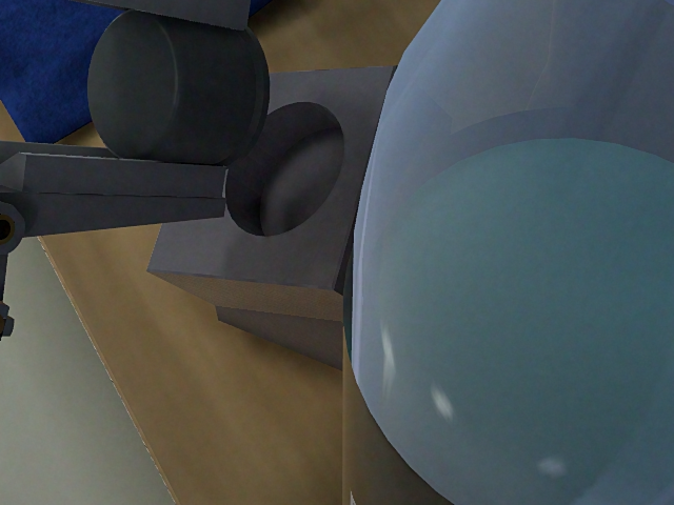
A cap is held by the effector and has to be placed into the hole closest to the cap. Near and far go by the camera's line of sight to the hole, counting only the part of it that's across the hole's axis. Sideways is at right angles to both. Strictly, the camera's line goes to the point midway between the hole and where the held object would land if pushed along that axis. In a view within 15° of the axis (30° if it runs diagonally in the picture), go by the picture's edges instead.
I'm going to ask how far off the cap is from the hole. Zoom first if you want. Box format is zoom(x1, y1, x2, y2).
zoom(40, 0, 460, 420)
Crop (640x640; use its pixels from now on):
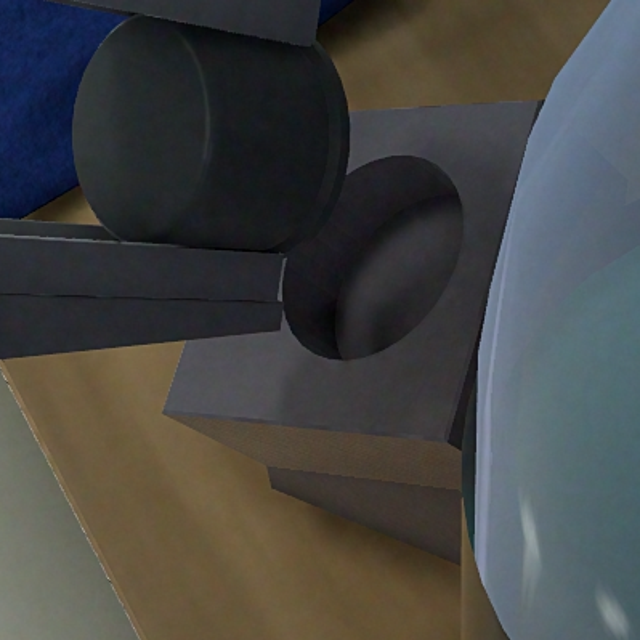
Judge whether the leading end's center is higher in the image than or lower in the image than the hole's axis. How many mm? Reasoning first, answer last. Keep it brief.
Leading end at [265, 143], hole at [369, 255]
Gap along the axis ≈ 31.8 mm
Pushed straight in, it lands at [382, 229]
Its miss has a component of 29.5 px up in the image
Scale that way ≈ 5.74 px/mm
Offset = 29.5 / 5.74 = 5.1 mm
Final answer: higher, 5.1 mm
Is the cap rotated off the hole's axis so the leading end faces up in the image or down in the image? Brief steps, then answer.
Leading end at [265, 143]
20 mm back along its center line: [166, 132]
If it were straight, that would be at [180, 80]
The difference has a component of 50.2 px down in the image
At about 6.65 px/mm, that's 50.2 / 6.65 = 7.5 mm
Its tail end leans asin(7.5 / 20) = 22° that way, so its leading end points up in the image
Final answer: up
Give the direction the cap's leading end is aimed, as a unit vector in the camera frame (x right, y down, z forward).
[0.66, -0.03, 0.75]
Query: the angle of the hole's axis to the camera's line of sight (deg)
46°
